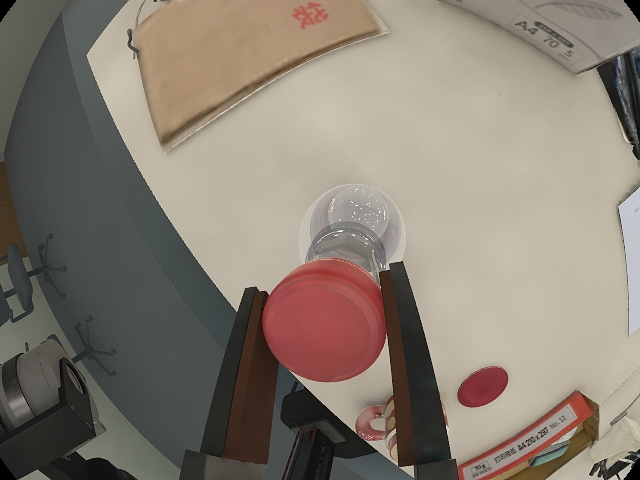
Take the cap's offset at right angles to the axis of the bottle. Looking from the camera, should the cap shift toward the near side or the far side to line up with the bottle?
Near side
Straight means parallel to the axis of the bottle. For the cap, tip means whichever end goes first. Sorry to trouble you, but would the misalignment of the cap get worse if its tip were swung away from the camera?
Yes
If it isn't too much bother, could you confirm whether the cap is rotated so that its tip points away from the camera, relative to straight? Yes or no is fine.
Yes
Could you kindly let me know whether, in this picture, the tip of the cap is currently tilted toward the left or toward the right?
The tip is tilted toward the right.
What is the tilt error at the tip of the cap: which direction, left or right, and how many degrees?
Right, 2°
